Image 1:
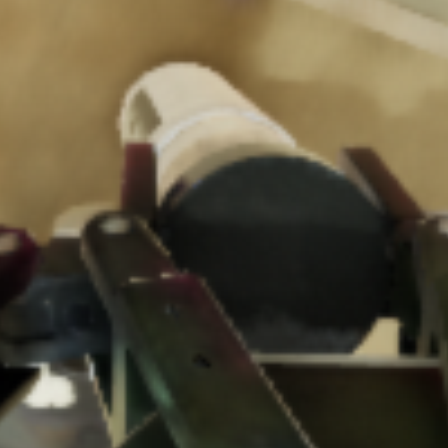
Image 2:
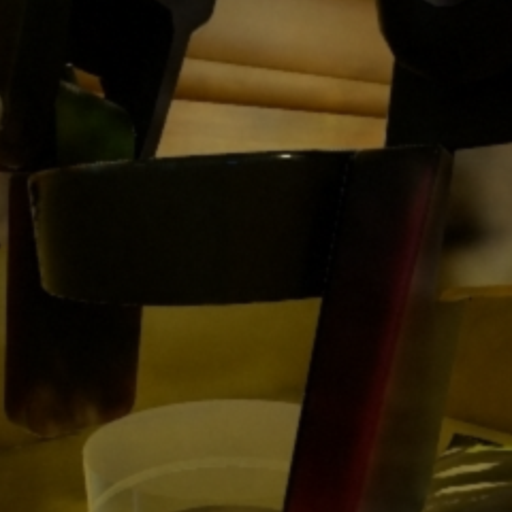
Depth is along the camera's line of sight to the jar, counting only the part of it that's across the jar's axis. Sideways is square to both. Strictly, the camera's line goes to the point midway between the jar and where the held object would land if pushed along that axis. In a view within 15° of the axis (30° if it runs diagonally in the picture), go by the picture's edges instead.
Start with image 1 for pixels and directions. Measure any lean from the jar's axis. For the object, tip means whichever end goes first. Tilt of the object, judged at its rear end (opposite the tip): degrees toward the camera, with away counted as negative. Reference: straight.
4.3°

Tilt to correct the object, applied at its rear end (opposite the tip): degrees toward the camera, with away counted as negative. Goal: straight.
-4.3°

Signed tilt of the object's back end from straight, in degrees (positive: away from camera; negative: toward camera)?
-4.3°
